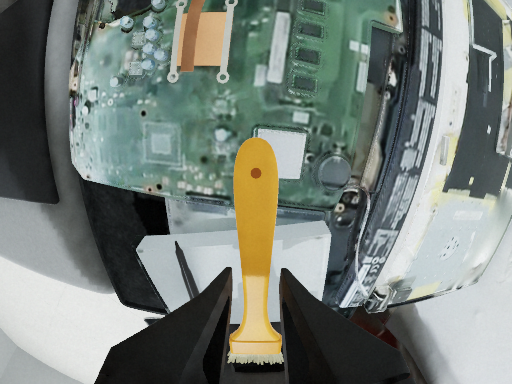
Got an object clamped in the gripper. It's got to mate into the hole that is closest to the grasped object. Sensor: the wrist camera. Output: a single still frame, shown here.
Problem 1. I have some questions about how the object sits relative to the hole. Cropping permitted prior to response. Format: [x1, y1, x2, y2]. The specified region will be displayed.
[110, 104, 390, 384]
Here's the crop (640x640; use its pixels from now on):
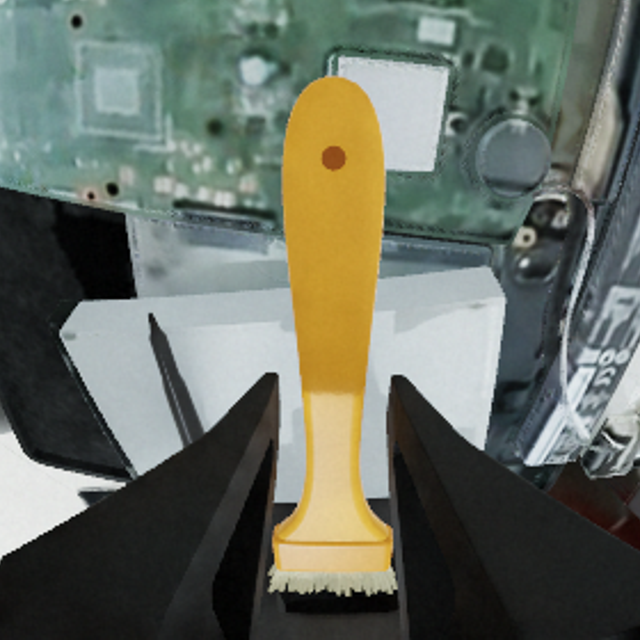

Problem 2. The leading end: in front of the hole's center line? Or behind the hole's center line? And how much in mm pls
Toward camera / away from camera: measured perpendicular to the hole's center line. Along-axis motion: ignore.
2.0 mm behind

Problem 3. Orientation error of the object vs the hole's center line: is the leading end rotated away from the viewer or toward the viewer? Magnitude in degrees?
11° toward

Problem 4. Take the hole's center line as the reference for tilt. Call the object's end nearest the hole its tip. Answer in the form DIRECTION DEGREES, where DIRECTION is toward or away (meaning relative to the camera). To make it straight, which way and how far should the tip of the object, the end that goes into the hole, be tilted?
away 11

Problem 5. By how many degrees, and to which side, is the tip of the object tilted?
8° to the left

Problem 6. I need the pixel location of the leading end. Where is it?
[332, 586]

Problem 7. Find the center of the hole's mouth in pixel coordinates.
[342, 597]

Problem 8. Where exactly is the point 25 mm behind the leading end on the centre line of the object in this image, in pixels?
[333, 535]

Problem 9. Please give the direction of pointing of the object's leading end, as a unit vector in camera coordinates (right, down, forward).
[0.00, 0.98, 0.20]

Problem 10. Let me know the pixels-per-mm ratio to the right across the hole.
3.3

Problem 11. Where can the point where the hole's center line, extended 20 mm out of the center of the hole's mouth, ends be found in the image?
[336, 573]

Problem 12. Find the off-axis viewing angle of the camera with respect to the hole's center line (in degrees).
22

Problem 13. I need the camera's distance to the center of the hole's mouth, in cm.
16.9 cm

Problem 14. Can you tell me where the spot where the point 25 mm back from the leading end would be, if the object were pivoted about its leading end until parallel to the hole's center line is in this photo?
[323, 551]

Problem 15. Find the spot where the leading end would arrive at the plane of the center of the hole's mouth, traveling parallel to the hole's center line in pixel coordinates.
[335, 594]

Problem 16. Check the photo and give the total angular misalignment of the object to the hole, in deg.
13
